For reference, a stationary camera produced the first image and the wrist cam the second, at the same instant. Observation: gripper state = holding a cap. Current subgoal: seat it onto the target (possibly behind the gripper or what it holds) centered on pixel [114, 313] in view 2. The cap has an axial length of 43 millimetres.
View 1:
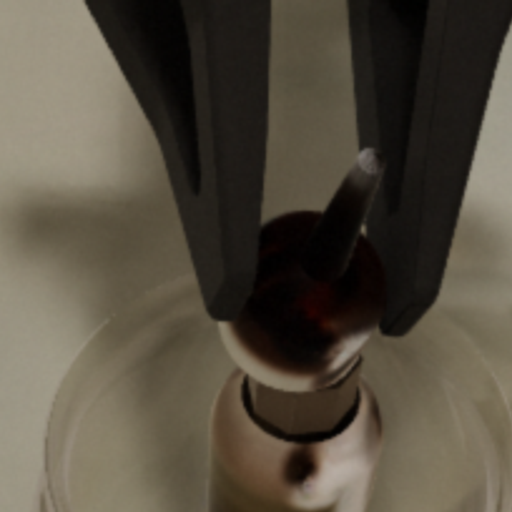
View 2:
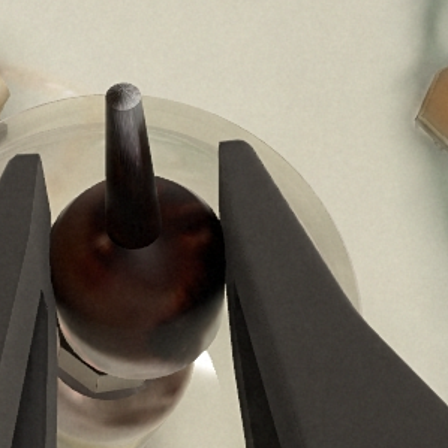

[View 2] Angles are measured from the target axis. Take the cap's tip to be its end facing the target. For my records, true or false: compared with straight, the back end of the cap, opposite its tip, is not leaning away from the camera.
False
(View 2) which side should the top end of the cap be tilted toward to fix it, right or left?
right
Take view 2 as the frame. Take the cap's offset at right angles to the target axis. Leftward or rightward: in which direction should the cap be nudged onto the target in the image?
Leftward
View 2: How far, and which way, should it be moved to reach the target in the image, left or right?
2.7 mm left
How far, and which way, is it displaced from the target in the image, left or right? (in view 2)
2.7 mm right
